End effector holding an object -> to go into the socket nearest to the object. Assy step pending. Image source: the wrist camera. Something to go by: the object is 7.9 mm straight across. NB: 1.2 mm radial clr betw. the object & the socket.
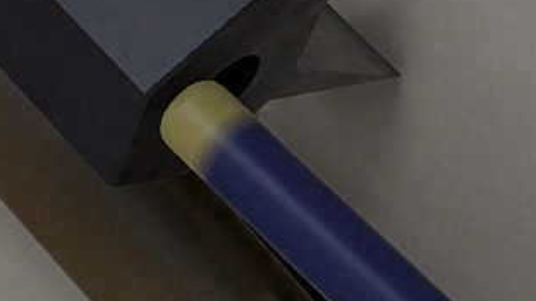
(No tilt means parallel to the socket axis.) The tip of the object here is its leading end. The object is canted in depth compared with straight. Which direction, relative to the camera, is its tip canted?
Away from the camera
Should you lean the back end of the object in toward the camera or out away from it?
away
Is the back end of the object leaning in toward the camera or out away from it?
toward
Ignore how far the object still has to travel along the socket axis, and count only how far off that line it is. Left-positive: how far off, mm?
4 mm
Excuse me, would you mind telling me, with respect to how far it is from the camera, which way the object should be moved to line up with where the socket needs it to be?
Farther from the camera
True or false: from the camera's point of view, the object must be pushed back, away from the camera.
True
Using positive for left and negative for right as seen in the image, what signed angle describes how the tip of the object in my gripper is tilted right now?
2.6°
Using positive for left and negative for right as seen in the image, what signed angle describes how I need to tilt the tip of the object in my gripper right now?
-2.6°
